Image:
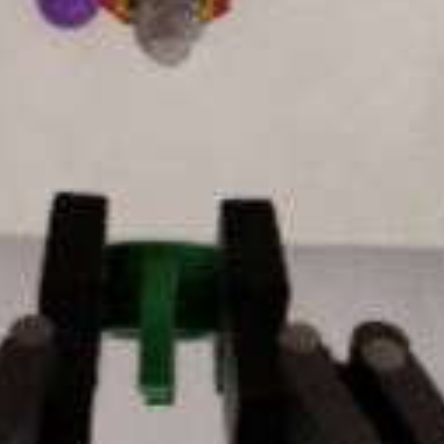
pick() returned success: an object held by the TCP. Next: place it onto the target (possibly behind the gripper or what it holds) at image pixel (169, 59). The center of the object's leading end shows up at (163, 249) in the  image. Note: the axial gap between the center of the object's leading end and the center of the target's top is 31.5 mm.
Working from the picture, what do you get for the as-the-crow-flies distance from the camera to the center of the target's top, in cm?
20.8 cm
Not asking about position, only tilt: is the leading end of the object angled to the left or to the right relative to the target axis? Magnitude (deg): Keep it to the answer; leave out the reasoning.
right, 1°
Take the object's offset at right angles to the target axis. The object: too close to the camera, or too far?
Too far
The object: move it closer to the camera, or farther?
Closer
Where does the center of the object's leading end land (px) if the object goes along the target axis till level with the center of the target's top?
(167, 67)
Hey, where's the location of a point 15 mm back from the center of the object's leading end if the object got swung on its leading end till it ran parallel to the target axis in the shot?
(160, 354)
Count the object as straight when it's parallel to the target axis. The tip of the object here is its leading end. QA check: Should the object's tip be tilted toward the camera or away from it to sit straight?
The tip should be tilted 24° away from the camera.
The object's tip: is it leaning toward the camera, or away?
toward
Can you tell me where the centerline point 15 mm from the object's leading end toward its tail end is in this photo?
(158, 368)
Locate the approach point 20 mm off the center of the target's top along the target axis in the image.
(166, 169)
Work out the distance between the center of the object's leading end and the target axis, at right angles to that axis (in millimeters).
2.0 mm
